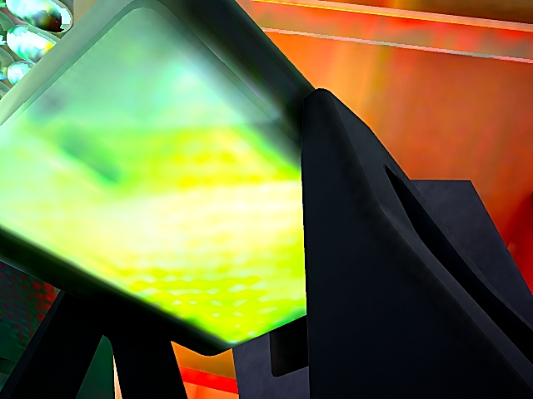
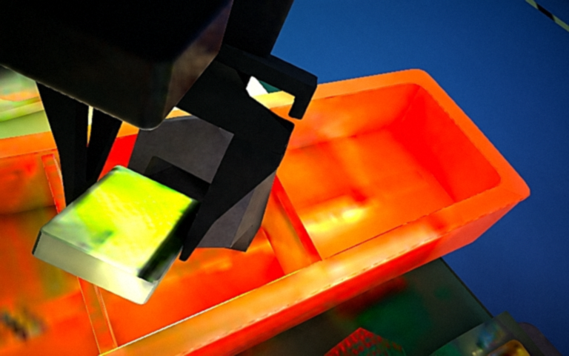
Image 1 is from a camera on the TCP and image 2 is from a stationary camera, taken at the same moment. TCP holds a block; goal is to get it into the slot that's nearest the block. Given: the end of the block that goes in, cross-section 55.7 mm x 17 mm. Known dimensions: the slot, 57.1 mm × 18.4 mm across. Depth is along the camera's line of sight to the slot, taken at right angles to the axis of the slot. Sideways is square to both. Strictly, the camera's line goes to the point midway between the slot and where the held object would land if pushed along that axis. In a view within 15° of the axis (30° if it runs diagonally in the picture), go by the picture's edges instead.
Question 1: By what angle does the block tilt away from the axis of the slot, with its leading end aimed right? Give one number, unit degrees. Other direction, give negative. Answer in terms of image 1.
10
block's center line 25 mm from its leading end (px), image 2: (135, 219)
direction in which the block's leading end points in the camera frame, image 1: [0.63, 0.52, 0.58]
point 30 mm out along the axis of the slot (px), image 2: (160, 199)
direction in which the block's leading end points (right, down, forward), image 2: [0.18, -0.44, 0.88]
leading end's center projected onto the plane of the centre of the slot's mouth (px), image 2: (186, 180)
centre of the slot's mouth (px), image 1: (358, 311)
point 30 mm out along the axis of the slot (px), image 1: (309, 273)
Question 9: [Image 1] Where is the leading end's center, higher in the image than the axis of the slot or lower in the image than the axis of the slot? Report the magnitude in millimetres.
4 mm lower
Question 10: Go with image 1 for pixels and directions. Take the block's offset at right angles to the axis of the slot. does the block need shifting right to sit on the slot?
no
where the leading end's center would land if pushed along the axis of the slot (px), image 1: (363, 324)
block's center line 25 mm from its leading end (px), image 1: (225, 222)
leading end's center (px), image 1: (306, 281)
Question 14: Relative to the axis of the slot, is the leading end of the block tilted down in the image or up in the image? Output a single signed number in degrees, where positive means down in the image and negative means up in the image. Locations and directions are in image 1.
9
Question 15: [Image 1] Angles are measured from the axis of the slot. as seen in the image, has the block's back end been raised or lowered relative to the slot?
it's been raised.
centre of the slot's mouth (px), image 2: (185, 186)
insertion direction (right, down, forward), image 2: [0.24, -0.22, 0.94]
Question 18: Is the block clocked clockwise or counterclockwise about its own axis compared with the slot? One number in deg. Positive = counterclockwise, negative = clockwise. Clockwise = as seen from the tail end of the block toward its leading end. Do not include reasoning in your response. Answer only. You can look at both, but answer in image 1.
-2
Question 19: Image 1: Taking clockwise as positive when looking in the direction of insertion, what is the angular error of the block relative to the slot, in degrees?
2°
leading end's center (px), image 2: (157, 195)
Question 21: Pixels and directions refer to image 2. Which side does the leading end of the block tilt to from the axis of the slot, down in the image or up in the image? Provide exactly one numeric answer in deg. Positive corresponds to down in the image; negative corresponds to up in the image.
-13
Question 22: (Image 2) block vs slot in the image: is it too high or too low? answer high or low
high
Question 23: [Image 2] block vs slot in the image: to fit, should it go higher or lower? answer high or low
low
